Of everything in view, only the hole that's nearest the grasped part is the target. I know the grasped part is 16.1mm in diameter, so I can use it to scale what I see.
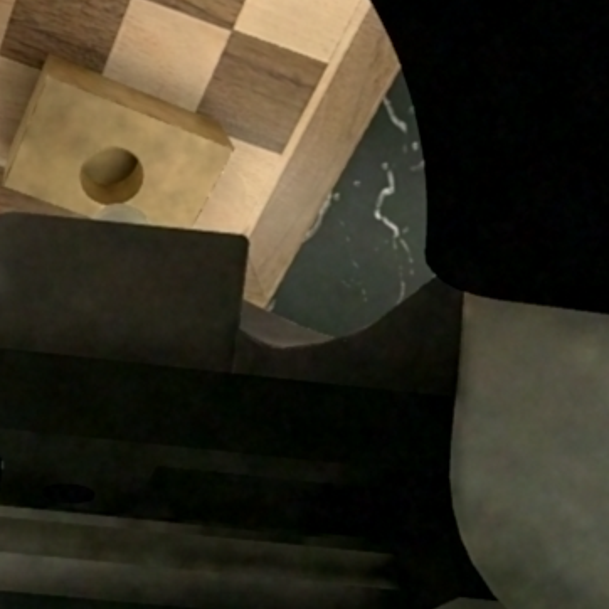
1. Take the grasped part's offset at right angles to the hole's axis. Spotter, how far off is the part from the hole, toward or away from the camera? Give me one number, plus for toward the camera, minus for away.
-1.8 mm

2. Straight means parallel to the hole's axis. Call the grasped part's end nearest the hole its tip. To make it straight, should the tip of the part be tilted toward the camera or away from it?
The tip should be tilted 7° toward the camera.

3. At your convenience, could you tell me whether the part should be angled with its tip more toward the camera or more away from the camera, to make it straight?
Toward
